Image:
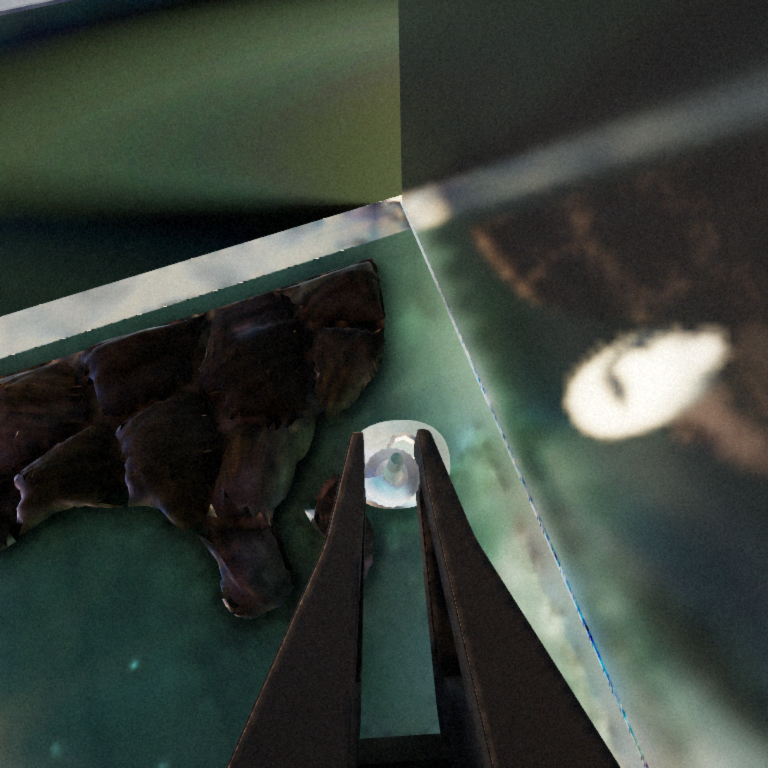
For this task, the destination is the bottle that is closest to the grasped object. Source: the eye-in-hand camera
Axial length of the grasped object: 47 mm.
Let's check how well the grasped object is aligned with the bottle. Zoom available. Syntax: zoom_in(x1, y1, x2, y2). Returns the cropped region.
zoom_in(300, 390, 470, 560)
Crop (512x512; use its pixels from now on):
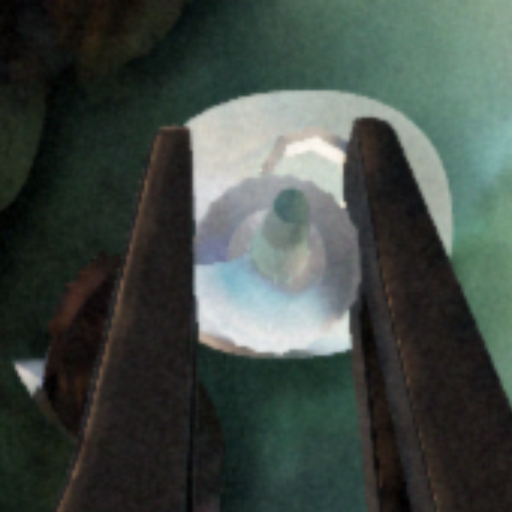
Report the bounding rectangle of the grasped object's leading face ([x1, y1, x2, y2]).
[192, 187, 354, 354]
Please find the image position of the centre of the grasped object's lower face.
(273, 269)
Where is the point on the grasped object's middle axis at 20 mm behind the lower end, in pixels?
(278, 248)
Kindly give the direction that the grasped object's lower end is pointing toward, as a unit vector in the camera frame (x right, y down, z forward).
[-0.01, 0.32, 0.95]
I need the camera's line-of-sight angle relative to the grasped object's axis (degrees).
5
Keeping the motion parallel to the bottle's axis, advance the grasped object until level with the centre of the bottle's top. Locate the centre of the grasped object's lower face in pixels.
(268, 283)
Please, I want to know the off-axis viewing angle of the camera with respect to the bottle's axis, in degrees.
10
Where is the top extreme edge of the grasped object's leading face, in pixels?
(273, 187)
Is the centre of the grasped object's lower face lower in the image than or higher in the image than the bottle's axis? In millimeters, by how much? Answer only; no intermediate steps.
12.3 mm lower
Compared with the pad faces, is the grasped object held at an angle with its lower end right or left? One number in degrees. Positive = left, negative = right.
-1
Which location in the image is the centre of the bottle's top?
(312, 177)
